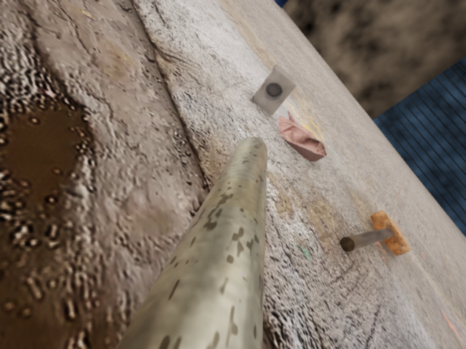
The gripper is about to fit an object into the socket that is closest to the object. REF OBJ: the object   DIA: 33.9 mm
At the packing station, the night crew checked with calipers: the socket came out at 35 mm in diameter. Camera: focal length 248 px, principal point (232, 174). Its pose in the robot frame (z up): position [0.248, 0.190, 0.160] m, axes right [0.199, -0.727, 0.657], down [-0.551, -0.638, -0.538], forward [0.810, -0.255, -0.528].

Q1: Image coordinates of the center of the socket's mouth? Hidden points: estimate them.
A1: (273, 92)

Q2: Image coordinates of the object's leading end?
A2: (251, 151)

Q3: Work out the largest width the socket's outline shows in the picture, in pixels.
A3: 19 px

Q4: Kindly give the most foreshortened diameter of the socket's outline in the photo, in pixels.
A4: 18 px

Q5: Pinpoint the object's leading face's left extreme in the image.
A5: (236, 150)

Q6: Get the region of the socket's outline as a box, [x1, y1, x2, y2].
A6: [264, 82, 282, 101]

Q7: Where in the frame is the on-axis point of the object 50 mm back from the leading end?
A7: (248, 164)

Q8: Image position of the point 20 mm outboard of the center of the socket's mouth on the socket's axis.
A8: (272, 94)

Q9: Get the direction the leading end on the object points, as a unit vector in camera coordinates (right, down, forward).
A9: [0.14, -0.31, 0.94]

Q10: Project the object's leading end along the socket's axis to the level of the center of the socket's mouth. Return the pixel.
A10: (273, 91)

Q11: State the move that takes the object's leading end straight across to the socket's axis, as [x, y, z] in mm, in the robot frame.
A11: [0.0, -0.4, -0.5]

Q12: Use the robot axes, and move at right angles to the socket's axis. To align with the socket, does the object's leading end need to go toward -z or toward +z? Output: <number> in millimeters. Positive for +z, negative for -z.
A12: -0.5

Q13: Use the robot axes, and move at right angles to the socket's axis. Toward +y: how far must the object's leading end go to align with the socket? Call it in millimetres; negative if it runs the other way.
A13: -0.4

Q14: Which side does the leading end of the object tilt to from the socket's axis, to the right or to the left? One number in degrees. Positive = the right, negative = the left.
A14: -5

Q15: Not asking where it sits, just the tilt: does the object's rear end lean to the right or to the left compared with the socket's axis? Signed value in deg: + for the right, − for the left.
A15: 5

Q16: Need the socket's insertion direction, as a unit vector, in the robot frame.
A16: [1.00, -0.03, 0.00]

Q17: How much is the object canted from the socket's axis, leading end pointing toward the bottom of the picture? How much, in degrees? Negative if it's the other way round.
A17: 15

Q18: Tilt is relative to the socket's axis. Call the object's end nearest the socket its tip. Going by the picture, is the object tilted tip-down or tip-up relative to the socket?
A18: tip-down
